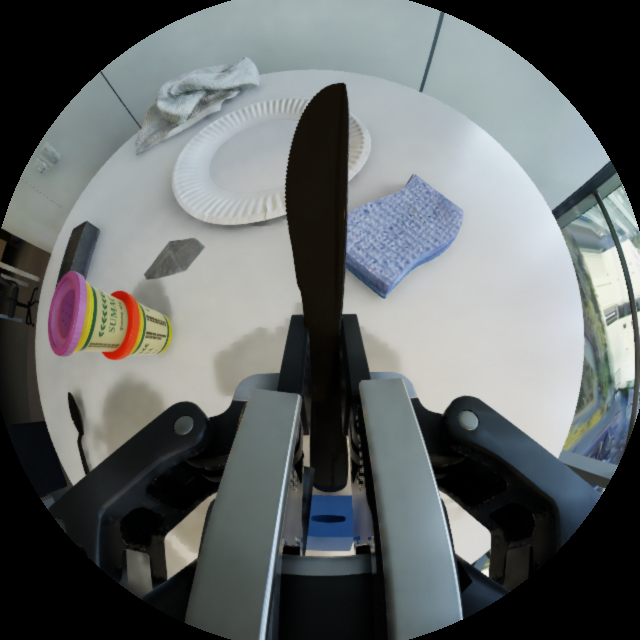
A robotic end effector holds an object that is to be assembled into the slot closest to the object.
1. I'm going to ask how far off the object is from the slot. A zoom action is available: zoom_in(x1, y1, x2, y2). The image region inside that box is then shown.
zoom_in(270, 390, 430, 550)
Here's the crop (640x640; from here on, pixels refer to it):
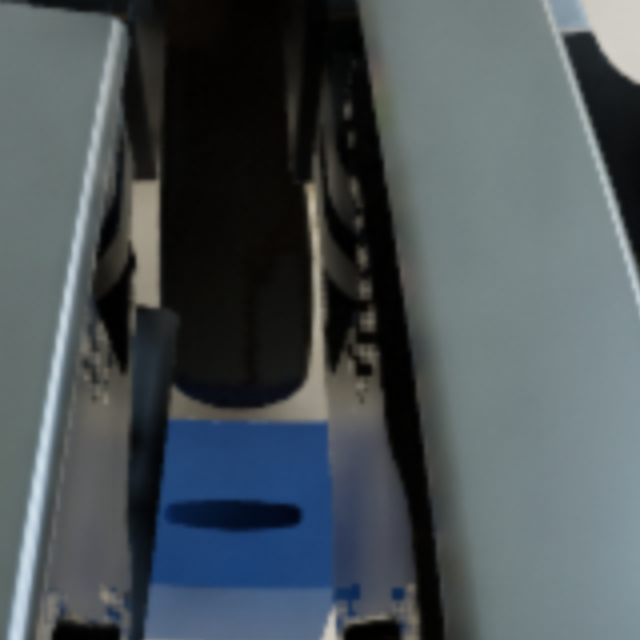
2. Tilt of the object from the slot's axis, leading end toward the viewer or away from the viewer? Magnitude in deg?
Away, 1 degree
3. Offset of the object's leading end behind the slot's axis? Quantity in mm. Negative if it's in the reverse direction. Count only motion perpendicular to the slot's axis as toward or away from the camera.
7.0
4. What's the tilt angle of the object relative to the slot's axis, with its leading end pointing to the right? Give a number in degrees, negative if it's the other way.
1
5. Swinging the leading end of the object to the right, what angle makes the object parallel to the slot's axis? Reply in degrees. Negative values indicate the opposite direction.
-1
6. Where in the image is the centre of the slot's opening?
x=233, y=515
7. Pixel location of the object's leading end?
x=237, y=404
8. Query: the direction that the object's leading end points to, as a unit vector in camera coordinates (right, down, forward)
[0.03, 0.96, 0.29]
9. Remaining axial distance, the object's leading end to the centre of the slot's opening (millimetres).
27.1 mm
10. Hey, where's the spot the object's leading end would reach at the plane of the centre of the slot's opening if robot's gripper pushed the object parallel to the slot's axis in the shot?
x=235, y=480
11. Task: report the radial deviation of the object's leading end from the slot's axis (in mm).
7.0 mm
